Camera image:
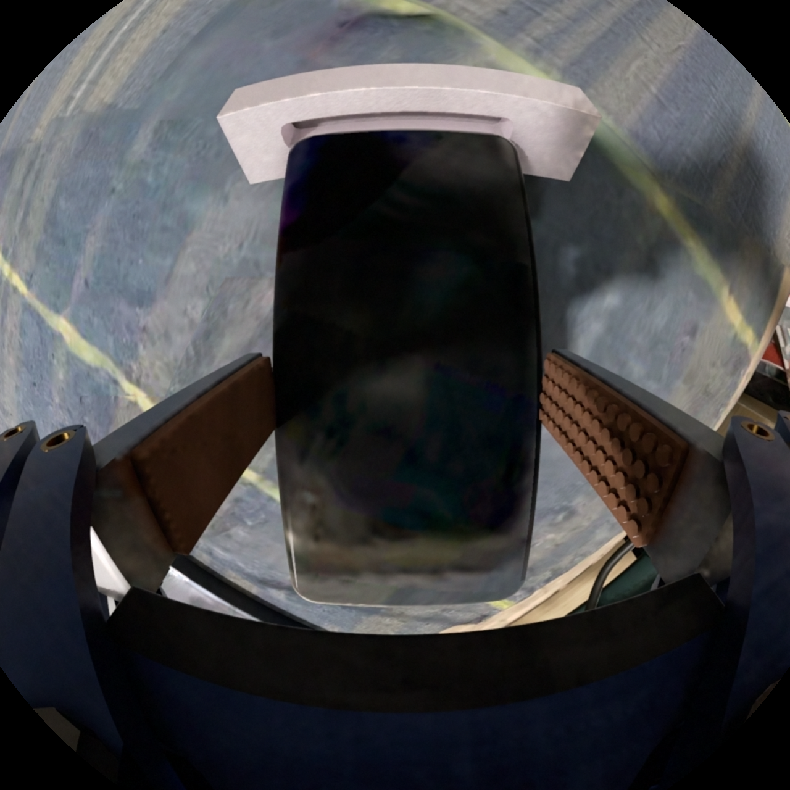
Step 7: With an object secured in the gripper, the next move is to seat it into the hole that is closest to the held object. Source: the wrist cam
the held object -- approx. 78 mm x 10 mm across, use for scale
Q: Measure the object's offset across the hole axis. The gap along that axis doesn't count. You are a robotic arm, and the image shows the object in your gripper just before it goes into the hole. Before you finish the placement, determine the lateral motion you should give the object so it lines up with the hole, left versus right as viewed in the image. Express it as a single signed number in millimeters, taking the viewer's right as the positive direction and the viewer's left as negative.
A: -1.8 mm
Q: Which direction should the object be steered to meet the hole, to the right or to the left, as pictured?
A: It should be steered to the left.
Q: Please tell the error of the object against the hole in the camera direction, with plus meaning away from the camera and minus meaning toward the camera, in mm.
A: +2.6 mm
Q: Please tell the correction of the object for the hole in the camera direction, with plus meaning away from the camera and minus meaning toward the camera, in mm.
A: -2.6 mm
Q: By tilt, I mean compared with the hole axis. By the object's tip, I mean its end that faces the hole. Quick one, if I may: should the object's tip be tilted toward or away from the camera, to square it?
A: Away
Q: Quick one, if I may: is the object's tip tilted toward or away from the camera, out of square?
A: Toward
